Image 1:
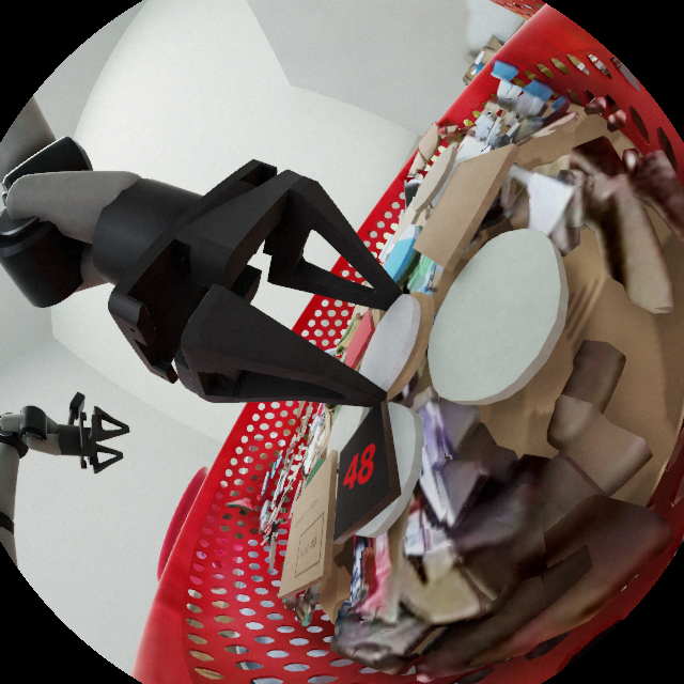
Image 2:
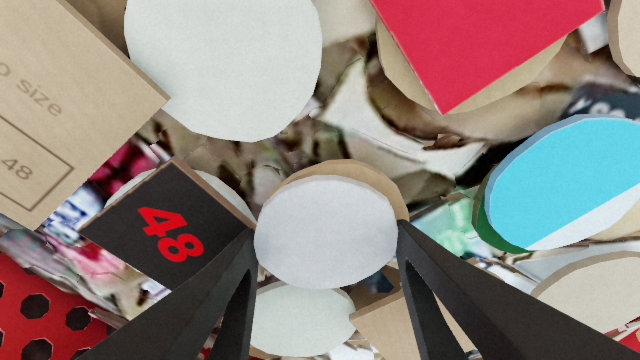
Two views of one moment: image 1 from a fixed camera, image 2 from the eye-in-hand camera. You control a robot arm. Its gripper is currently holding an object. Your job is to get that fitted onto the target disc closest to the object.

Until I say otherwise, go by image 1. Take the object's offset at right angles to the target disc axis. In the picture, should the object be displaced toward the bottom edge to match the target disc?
No

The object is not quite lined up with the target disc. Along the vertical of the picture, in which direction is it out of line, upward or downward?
Downward

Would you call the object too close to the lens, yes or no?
Yes

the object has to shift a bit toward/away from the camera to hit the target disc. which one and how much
away, 2.5 mm
